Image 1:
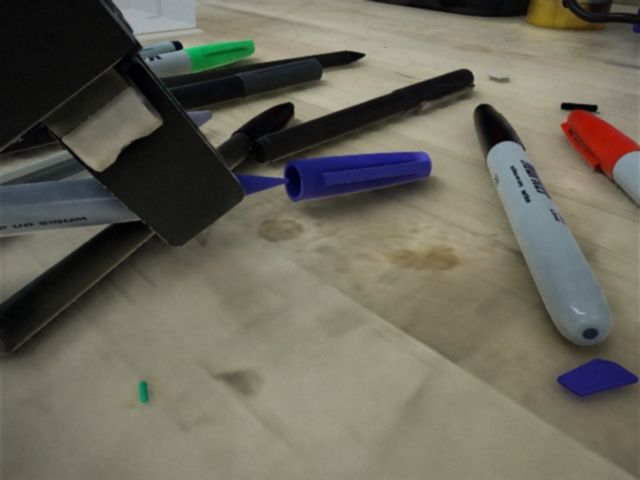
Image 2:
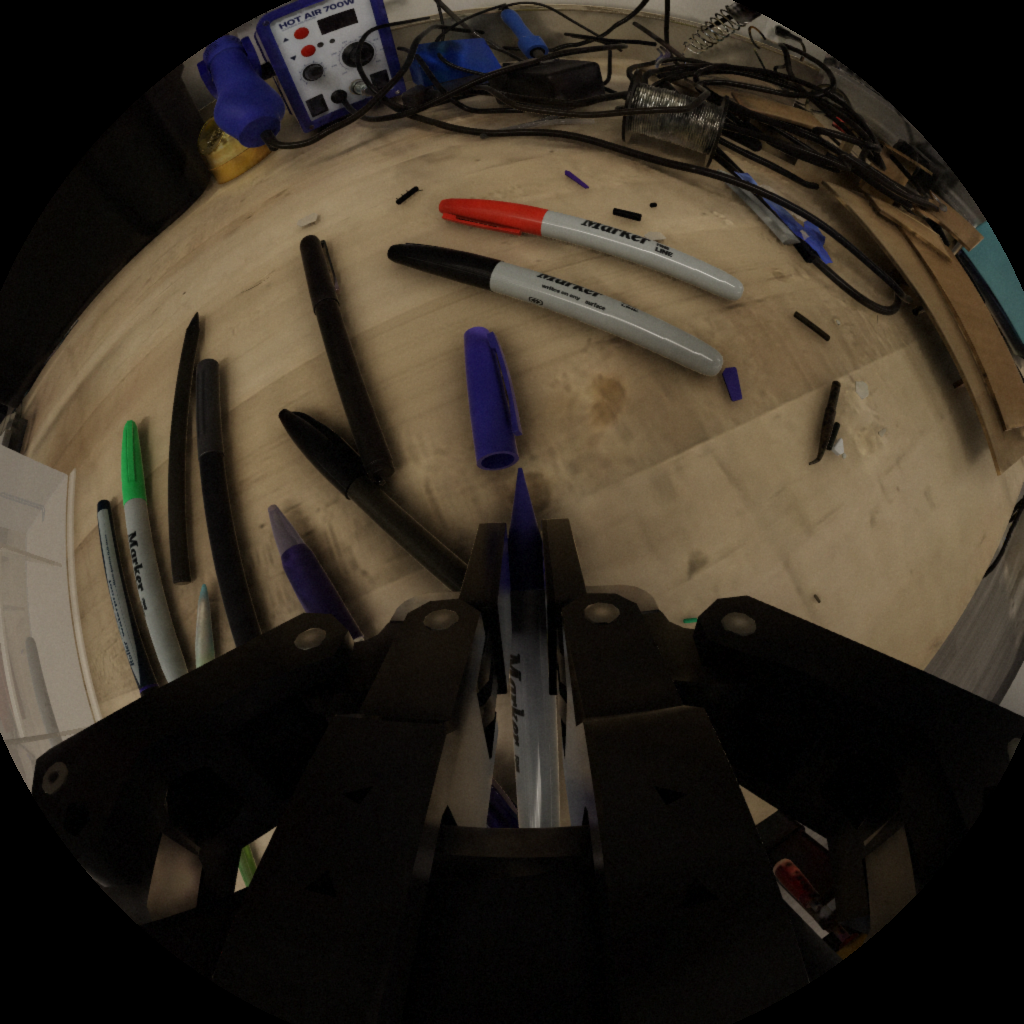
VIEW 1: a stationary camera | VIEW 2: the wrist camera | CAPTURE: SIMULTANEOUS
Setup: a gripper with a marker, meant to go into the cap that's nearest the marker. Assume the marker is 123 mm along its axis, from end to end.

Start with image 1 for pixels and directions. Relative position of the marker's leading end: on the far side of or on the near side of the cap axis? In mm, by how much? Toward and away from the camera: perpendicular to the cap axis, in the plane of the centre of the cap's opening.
6.4 mm to the near side
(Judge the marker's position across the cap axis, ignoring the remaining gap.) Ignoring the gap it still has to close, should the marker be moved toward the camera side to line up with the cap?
No
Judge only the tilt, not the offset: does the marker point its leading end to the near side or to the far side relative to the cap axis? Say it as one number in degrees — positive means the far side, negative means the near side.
-7
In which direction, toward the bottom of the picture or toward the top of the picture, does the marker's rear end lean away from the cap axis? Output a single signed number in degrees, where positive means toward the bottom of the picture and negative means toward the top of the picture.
-1
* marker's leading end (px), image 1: [288, 180]
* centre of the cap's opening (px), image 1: [293, 181]
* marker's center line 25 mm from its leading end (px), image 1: [194, 190]
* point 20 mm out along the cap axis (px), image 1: [226, 189]
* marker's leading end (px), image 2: [520, 467]
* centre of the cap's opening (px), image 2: [497, 461]
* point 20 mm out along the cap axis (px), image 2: [509, 530]
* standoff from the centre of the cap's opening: 4.5 mm
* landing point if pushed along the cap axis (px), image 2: [517, 452]
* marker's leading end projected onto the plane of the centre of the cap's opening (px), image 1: [303, 178]
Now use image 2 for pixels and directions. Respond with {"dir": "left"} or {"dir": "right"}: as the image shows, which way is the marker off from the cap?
{"dir": "right"}
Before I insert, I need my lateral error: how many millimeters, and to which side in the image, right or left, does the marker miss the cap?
5.6 mm, right
